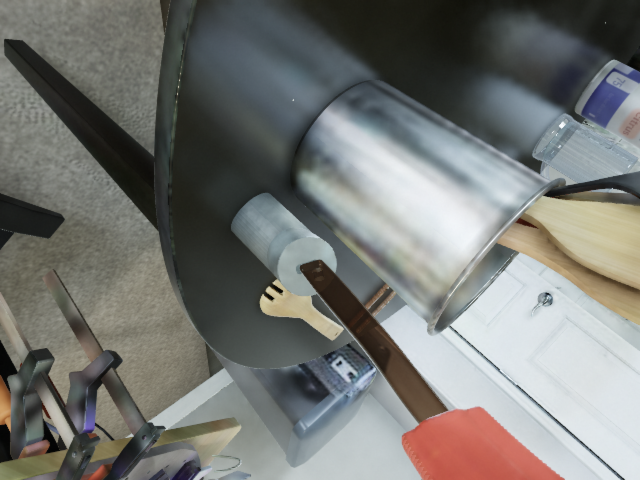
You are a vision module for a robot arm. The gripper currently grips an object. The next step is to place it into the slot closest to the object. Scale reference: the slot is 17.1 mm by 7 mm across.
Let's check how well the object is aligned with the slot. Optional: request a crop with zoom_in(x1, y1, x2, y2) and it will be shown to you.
zoom_in(250, 210, 350, 310)
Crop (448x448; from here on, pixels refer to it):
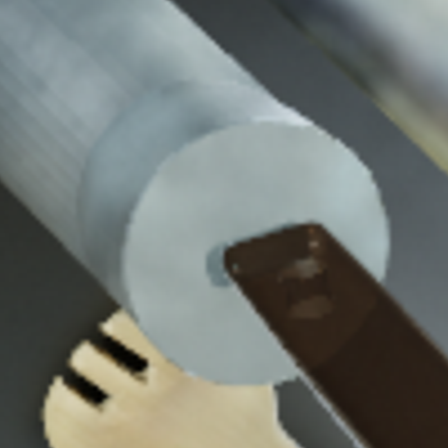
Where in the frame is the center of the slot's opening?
[259, 254]
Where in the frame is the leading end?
[271, 246]
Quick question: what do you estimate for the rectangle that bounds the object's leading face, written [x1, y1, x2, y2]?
[220, 219, 321, 275]
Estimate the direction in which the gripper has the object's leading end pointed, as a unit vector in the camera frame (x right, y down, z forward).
[-0.27, -0.25, 0.93]
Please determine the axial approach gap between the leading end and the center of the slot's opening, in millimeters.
11.6 mm
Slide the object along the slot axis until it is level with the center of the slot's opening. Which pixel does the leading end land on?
[248, 227]
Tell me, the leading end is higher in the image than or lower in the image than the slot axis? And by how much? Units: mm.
Higher, 4.5 mm
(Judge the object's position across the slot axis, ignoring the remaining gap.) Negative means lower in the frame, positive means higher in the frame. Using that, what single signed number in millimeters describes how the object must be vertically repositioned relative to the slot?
-4.5 mm
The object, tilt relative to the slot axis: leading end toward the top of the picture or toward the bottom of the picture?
Up
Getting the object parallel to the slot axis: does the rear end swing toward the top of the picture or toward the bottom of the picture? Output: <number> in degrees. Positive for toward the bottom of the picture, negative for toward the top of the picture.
-2
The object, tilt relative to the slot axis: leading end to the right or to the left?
Right
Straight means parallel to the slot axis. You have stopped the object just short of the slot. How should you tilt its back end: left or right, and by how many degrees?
Right, 2°
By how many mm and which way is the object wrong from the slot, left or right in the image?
1.6 mm left
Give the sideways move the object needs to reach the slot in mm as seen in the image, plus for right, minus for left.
+1.6 mm
